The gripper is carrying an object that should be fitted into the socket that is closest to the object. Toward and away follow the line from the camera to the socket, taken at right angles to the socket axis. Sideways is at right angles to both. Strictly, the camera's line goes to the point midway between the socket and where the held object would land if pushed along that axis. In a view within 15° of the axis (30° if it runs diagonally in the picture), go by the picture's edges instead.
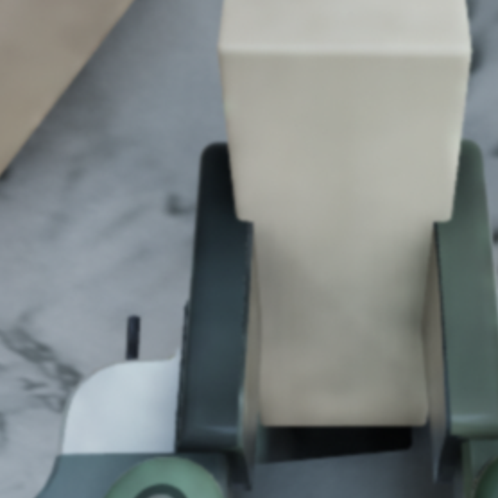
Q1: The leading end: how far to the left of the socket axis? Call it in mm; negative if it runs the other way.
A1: -4
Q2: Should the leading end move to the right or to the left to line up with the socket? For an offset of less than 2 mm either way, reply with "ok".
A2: left
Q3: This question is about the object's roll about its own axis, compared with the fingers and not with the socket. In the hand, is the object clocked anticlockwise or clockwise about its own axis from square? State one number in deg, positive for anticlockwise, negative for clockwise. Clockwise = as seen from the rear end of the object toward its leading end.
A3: -1
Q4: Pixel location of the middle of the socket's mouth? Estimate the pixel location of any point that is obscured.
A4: (331, 410)
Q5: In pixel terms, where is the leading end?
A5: (343, 384)
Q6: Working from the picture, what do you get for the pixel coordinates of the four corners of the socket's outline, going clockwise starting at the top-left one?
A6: (257, 374), (409, 357), (412, 449), (250, 465)
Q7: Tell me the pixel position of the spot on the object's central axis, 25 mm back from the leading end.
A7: (344, 289)
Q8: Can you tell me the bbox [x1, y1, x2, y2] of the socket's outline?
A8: [250, 357, 412, 465]
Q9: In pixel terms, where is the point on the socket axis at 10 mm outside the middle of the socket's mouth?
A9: (315, 380)
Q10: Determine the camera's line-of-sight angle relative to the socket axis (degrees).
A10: 31°
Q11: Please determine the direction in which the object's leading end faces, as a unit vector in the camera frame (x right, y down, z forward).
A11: [-0.02, 0.70, 0.72]
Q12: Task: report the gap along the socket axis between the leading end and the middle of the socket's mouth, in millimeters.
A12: 7 mm
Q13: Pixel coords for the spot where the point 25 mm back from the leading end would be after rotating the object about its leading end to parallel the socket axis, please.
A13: (299, 296)
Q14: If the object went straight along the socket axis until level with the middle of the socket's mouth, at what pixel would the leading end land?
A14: (354, 404)
